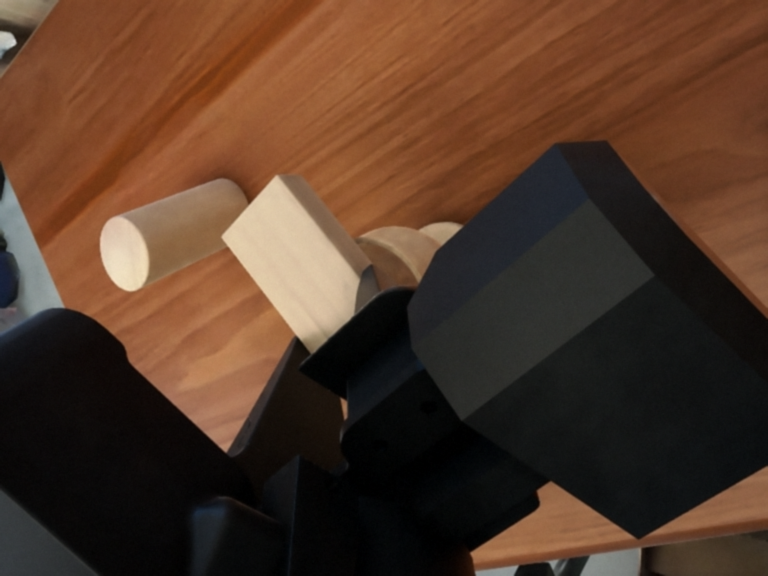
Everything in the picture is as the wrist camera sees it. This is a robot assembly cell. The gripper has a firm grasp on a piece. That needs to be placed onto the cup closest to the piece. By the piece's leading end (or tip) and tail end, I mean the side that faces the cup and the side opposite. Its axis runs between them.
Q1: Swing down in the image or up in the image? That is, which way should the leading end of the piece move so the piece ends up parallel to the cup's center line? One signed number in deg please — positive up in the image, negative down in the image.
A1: 0

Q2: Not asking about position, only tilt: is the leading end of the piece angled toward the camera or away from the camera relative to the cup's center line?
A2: away

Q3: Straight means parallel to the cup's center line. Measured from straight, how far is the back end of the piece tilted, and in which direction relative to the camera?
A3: 10°, toward the camera
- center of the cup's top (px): [368, 308]
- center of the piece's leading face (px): [357, 310]
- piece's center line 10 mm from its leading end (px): [342, 316]
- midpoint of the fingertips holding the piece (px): [343, 314]
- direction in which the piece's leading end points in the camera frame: [0.40, -0.15, 0.90]
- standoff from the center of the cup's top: 0.0063 m
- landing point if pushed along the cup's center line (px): [368, 305]
